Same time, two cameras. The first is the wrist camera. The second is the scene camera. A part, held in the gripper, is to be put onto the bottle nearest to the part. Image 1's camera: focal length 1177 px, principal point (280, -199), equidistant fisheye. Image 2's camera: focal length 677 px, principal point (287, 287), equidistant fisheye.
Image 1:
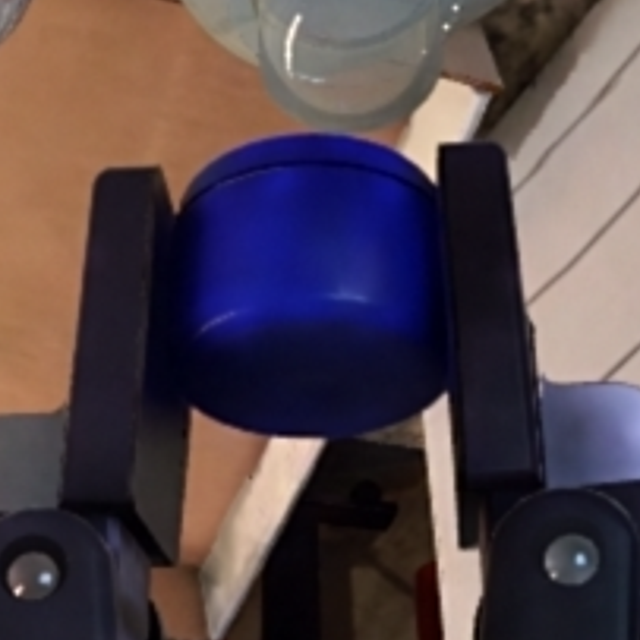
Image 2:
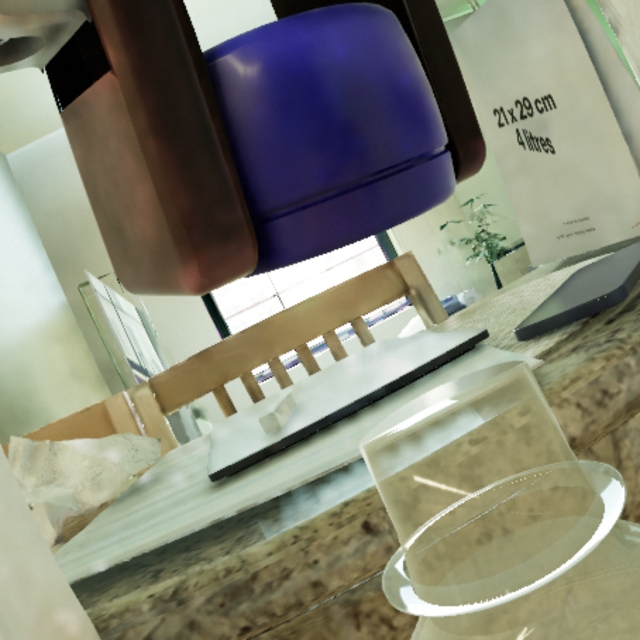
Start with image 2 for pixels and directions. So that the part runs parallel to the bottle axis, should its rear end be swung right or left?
left
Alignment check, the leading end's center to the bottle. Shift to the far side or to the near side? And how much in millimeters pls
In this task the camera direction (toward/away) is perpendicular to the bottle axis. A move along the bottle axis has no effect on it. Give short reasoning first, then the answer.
Image 2: leading end at (336, 233), bottle at (441, 404)
Image 1: leading end at (311, 212), bottle at (351, 61)
Let g be the gap along the axis, d the offset away from image 2's camera, and s the offset to the right in image 2
s ≈ -2.1 mm
In image 2 it looks 21.7 mm out along the axis: 0.98 g + 0.21 d = 21.7
In image 1 it looks 16.2 mm out along the axis: 0.56 g - 0.66 d + 0.51 s = 16.2
Solving: g = 23.5 mm, d = -6.2 mm
=> far side, 6.2 mm
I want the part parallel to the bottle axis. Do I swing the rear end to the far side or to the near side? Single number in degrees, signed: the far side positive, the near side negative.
11
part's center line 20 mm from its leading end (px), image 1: (312, 370)
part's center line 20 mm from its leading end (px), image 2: (271, 65)
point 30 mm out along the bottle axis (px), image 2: (330, 182)
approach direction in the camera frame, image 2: [0.45, 0.89, -0.05]
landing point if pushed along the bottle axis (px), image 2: (430, 423)
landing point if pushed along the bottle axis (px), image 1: (309, 89)
